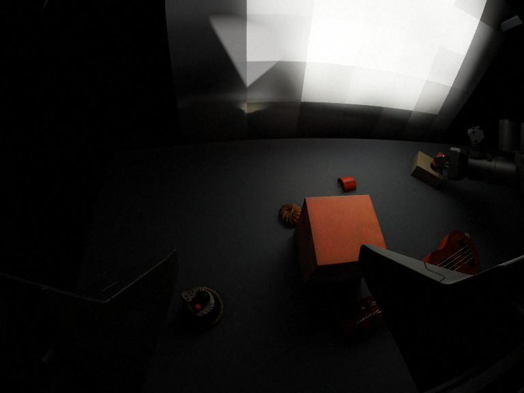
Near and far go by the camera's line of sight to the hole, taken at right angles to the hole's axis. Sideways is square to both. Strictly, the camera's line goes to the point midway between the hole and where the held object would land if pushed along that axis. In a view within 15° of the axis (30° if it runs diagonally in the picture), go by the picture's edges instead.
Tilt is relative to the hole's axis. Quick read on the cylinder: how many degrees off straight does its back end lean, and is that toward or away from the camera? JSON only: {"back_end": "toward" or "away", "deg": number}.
{"back_end": "away", "deg": 14}
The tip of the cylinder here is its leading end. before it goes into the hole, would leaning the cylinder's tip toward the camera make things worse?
yes
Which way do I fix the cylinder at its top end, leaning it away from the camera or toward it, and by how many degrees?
Toward the camera, 14°
